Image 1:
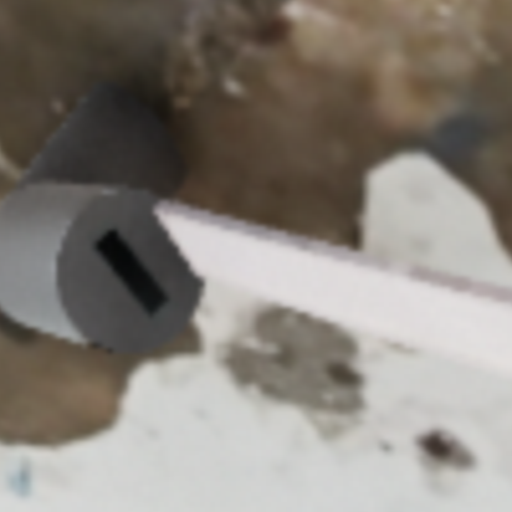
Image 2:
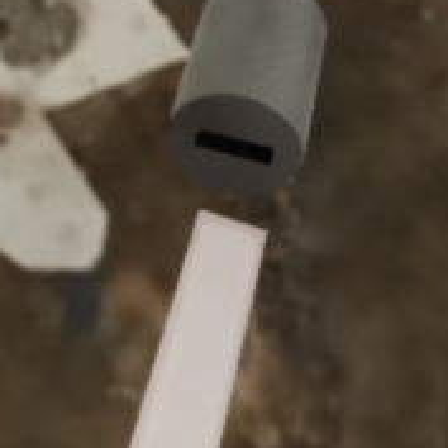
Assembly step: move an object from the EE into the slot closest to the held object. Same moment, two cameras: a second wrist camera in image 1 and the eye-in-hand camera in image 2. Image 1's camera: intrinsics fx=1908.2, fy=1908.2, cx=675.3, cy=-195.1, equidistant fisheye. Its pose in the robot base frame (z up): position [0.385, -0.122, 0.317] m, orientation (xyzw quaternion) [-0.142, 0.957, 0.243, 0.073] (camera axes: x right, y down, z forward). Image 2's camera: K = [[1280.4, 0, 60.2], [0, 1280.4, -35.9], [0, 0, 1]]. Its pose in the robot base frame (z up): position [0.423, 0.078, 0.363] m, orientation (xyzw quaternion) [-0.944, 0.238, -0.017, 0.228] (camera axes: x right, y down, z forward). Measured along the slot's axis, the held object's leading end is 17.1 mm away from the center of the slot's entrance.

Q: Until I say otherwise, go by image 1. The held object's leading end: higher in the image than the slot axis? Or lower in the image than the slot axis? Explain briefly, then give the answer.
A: Leading end at (180, 238), slot at (131, 272)
Gap along the axis ≈ 17.1 mm
Pushed straight in, it lands at (146, 233)
Its miss has a component of 40.9 px toward the top of the picture
Scale that way ≈ 5.04 px/mm
Offset = 40.9 / 5.04 = 8.1 mm
=> Higher
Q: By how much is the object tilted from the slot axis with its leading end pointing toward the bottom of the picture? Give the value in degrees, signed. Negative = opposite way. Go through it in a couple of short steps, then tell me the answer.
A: Leading end at (180, 238)
50 mm back along its center line: (288, 270)
If it were straight, that would be at (298, 253)
The difference has a component of 18.4 px toward the bottom of the picture
At about 5.96 px/mm, that's 18.4 / 5.96 = 3.1 mm
Its tail end leans asin(3.1 / 50) = 4° that way, so its leading end points toward the top of the picture
=> -4
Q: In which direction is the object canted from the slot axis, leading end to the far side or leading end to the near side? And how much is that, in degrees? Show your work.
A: Leading end at (180, 238)
50 mm back along its center line: (288, 270)
If it were straight, that would be at (298, 253)
The difference has a component of 7.3 px to the near side
At about 5.37 px/mm, that's 7.3 / 5.37 = 1.4 mm
Its tail end leans asin(1.4 / 50) = 2° that way, so its leading end points to the far side
=> 2° to the far side
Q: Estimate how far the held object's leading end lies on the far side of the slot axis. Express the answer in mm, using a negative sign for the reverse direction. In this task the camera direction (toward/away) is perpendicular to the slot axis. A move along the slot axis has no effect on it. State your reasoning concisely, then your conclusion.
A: Image 1: leading end at (180, 238), slot at (131, 272)
Image 2: leading end at (232, 224), slot at (233, 146)
Let g be the gap along the axis, d the offset away from image 1's camera, and s the offset downward in image 1
s ≈ -8.1 mm
In image 1 it looks 8.0 mm out along the axis: 0.38 g + 0.93 d + 0.03 s = 8.0
In image 2 it looks 17.1 mm out along the axis: 0.68 g + 0.48 d - 0.56 s = 17.1
Solving: g = 17.2 mm, d = 1.8 mm
=> 1.8
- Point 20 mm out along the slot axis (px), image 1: (171, 279)
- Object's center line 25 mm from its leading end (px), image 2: (211, 302)
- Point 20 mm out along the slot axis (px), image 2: (219, 206)
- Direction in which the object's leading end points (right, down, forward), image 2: [0.28, -0.50, 0.82]
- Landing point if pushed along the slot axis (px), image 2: (243, 173)
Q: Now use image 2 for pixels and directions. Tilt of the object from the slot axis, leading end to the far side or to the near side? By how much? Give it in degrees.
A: 4° to the far side
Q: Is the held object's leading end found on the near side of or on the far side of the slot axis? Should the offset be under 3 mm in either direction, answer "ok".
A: Far side
